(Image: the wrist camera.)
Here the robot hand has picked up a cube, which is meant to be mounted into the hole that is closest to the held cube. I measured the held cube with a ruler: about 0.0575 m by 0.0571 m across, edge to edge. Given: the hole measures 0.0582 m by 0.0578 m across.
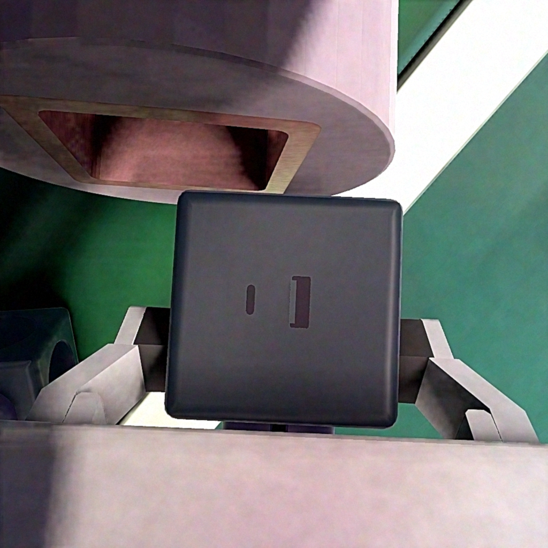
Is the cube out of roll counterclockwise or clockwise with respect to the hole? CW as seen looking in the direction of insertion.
counterclockwise

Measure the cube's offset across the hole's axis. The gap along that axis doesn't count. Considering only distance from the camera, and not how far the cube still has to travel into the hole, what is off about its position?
It is too far from the camera

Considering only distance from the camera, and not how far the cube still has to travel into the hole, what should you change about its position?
Move it closer to the camera

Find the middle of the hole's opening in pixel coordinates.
(174, 159)

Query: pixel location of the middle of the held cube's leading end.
(288, 212)

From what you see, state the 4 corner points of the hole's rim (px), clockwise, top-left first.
(31, 108), (291, 131), (264, 191), (93, 179)

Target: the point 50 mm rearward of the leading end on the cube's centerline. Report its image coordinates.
(280, 379)

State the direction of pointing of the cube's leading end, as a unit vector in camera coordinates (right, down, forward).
[0.05, -1.00, 0.08]

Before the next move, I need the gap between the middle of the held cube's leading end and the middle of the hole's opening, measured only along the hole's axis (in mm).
12 mm

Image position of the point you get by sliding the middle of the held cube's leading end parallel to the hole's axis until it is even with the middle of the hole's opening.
(289, 174)

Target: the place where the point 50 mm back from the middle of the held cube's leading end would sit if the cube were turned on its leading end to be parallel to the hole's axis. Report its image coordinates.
(281, 379)
